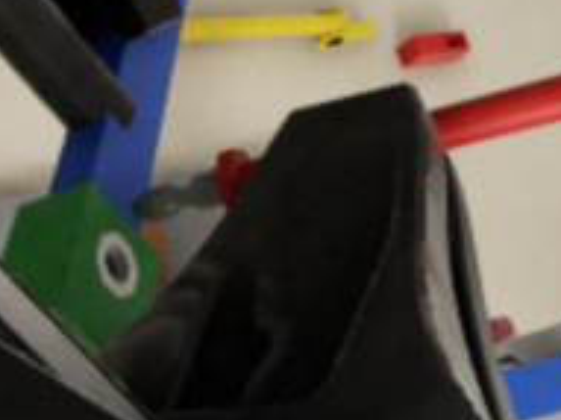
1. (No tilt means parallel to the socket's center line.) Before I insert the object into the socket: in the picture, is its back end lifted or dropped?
Dropped

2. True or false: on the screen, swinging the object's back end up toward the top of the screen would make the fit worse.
False

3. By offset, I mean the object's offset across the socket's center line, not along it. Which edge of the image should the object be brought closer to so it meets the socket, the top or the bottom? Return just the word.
bottom

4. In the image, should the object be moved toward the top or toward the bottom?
Bottom

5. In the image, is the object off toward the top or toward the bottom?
Top

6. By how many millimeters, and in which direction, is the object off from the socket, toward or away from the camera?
5.5 mm away from the camera

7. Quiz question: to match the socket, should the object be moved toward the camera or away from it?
Toward it

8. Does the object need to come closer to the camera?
Yes.

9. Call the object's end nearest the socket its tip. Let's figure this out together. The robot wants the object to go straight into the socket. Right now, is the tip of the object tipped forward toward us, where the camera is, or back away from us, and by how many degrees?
Forward toward us, 2 degrees.

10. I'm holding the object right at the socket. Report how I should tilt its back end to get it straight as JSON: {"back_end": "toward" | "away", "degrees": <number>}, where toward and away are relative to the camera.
{"back_end": "toward", "degrees": 2}

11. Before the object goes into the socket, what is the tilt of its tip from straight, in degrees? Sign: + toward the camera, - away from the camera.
+2°
